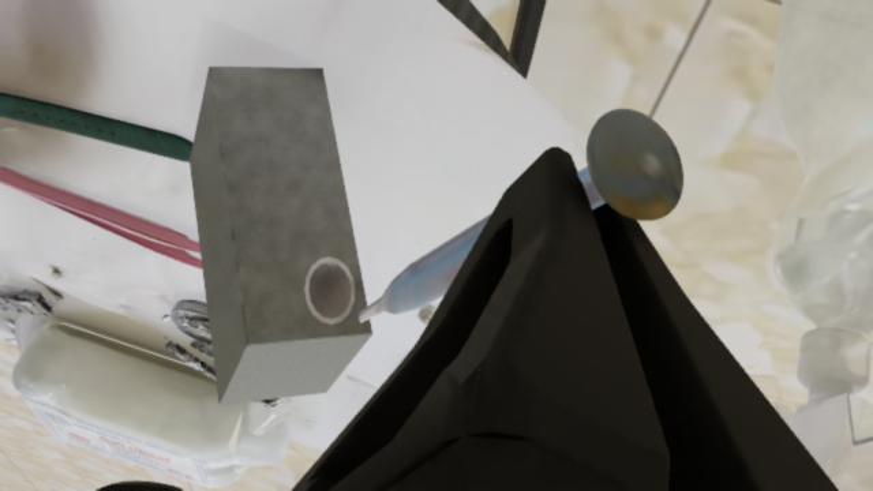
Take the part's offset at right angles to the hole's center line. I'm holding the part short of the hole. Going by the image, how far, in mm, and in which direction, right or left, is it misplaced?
5 mm, right
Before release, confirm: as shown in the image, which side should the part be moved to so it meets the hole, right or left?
Left
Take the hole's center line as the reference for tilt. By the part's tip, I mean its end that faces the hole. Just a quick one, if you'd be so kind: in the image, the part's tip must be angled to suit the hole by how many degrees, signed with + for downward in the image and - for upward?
+8°
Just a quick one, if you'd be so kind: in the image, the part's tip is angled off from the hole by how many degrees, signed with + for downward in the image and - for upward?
-8°
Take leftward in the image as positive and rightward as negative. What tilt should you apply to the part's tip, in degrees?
-7°
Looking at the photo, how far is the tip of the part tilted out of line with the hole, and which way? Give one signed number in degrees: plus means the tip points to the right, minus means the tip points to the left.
-7°
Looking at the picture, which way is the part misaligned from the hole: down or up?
Down
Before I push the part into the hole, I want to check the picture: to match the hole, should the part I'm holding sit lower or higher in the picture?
higher
